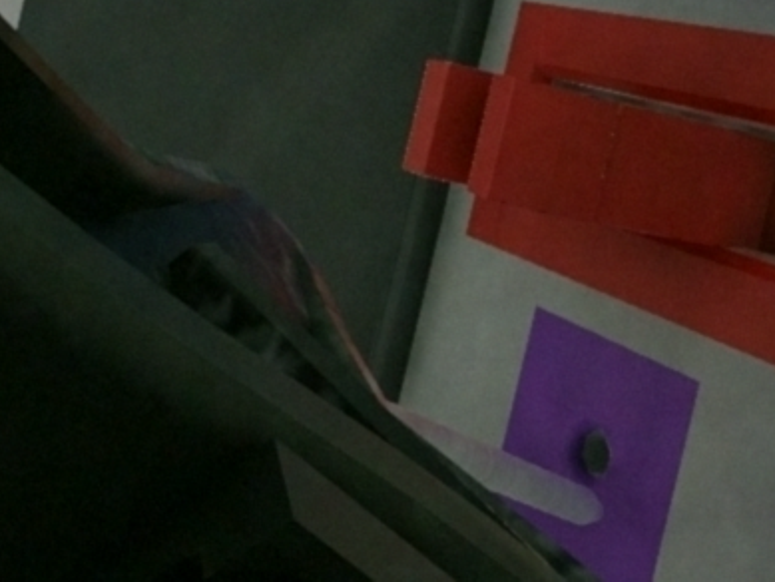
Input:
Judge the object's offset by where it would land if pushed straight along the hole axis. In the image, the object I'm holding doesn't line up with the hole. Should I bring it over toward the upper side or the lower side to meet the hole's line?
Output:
upper
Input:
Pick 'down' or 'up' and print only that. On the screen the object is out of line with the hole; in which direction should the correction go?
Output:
up
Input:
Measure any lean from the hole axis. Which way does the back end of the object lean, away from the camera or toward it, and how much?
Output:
Toward the camera, 19.9 degrees.
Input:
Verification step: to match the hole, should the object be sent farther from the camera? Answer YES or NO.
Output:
YES
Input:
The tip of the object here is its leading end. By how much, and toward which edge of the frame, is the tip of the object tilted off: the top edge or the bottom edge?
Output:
8.9° toward the bottom edge
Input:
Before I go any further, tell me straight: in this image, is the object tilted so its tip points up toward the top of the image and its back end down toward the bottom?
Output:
No
